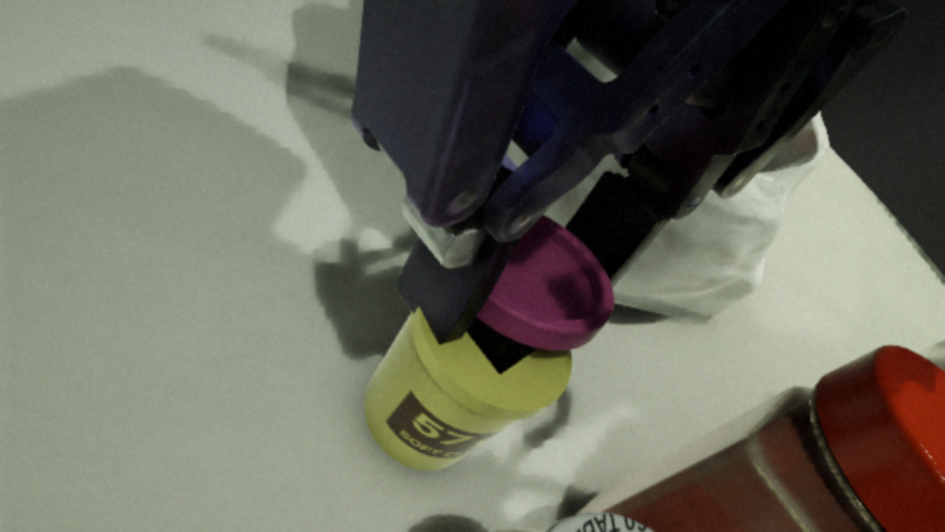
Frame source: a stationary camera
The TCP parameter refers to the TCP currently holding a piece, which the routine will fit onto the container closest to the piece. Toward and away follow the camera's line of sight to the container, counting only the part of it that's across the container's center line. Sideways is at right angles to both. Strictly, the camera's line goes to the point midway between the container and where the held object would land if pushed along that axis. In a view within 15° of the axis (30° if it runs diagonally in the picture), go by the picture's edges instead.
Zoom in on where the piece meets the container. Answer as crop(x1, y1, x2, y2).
crop(290, 110, 710, 530)
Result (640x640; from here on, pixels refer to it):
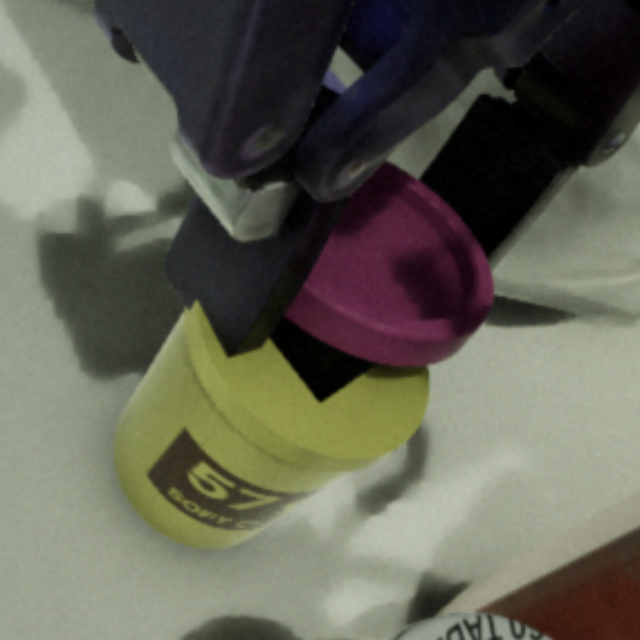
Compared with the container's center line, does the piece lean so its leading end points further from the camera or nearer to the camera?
Nearer
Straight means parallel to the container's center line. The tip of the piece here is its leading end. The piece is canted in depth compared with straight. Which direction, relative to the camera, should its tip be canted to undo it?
Away from the camera
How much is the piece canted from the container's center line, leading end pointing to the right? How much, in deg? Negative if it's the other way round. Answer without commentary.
7
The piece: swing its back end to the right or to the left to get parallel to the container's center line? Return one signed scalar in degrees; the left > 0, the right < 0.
-7
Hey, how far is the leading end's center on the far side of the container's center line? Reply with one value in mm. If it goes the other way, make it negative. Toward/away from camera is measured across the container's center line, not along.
16
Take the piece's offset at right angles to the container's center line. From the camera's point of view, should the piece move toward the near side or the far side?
Toward the near side.
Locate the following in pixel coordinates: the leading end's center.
(353,255)
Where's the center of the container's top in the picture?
(319,334)
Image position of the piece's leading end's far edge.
(402,206)
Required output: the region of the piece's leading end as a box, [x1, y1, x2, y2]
[223, 163, 474, 366]
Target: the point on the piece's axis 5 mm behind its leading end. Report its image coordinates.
(366,236)
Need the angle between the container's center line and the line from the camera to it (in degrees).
47
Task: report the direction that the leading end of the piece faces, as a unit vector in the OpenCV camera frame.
[-0.41, 0.70, 0.58]
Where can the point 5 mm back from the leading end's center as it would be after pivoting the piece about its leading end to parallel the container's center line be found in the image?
(368,238)
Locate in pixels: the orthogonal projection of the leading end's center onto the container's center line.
(334,318)
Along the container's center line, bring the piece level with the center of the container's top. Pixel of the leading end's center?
(338,271)
